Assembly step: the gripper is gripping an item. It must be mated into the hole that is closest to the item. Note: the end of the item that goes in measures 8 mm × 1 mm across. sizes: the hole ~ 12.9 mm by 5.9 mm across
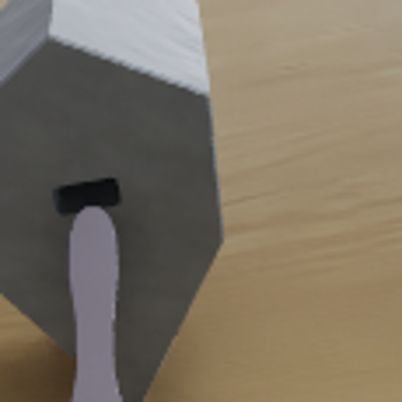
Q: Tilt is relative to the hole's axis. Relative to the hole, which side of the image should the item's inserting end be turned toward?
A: Right
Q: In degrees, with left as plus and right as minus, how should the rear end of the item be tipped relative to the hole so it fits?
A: +2°
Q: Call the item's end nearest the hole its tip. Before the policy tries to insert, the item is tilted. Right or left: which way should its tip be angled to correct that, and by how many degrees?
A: Right, 2 degrees
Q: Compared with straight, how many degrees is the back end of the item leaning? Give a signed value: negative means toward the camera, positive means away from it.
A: +11°
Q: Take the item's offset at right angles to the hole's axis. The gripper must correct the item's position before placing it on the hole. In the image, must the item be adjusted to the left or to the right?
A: To the left
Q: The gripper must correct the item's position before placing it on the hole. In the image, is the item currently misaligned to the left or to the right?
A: To the right
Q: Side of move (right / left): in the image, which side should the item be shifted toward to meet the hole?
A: Left
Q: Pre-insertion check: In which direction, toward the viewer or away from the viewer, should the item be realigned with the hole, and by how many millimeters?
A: Away from the viewer, 9.0 mm
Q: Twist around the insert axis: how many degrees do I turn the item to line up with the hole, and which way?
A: 9°, counterclockwise
